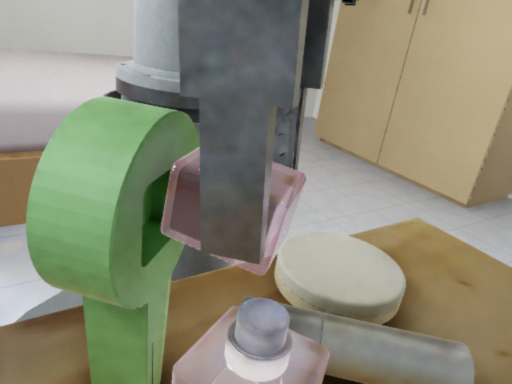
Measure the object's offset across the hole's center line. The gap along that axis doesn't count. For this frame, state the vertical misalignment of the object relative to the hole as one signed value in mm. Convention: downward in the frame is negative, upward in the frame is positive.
+9 mm

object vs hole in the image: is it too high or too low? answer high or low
high

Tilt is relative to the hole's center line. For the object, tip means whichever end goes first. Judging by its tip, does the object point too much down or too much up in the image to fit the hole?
up

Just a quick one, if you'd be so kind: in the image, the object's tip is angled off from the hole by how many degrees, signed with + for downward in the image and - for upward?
-8°

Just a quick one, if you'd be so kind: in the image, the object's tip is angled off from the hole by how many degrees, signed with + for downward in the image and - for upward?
-8°

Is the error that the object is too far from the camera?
No

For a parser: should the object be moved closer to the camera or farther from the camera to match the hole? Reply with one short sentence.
It should be moved farther from the camera.

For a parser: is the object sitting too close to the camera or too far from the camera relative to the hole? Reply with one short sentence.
It is too close to the camera.

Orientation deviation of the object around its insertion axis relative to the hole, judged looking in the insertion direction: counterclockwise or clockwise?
counterclockwise

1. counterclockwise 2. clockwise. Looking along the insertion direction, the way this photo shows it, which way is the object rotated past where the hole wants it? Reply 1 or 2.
1

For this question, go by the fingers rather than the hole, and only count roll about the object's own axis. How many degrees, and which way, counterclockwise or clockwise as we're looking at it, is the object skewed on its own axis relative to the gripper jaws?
3 degrees counterclockwise
